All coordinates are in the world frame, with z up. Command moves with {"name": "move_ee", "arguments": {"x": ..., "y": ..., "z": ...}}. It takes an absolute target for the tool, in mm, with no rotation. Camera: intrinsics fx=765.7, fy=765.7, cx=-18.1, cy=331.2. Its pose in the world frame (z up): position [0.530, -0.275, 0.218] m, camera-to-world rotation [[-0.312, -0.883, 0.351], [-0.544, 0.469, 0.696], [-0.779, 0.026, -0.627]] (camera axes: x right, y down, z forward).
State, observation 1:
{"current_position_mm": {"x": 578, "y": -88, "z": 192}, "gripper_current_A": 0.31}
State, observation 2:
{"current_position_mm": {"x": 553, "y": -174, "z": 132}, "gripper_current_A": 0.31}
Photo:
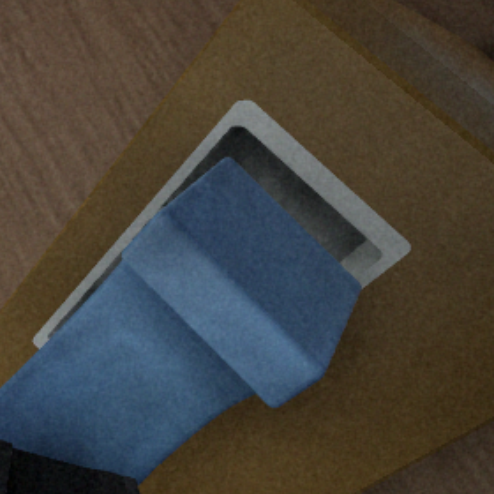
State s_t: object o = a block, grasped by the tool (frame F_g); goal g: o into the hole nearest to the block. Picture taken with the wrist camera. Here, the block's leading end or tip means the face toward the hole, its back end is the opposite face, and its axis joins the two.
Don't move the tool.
{"name": "move_ee", "arguments": {"x": 553, "y": -174, "z": 132}}
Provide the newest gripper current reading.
0.31 A
